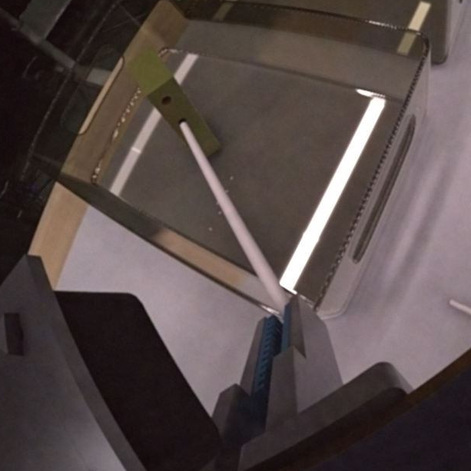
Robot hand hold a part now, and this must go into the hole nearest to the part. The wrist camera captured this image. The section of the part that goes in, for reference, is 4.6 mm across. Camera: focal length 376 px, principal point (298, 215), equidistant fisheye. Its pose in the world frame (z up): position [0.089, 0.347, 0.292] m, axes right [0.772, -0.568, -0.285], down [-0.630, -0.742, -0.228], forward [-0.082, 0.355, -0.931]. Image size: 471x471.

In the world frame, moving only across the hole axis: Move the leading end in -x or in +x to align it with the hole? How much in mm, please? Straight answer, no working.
+x, 0.2 mm

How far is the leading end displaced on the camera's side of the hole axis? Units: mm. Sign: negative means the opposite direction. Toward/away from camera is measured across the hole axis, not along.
-3.5

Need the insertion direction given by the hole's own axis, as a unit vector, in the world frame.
[0.00, 1.00, 0.00]

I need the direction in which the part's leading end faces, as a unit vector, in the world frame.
[0.02, 0.98, -0.17]

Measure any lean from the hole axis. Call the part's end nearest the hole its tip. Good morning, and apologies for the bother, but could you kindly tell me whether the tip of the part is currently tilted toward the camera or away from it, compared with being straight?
Away

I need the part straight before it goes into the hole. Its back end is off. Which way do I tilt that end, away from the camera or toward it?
Away from the camera.
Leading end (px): (183, 124)
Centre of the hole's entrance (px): (166, 100)
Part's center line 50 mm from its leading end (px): (213, 181)
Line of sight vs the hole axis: 43.2°
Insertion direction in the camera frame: [-0.57, -0.74, 0.36]
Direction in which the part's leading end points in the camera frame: [-0.49, -0.71, 0.51]
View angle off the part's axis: 38.3°
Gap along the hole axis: 21.0 mm
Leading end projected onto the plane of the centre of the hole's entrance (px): (169, 103)
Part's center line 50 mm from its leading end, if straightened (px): (224, 186)
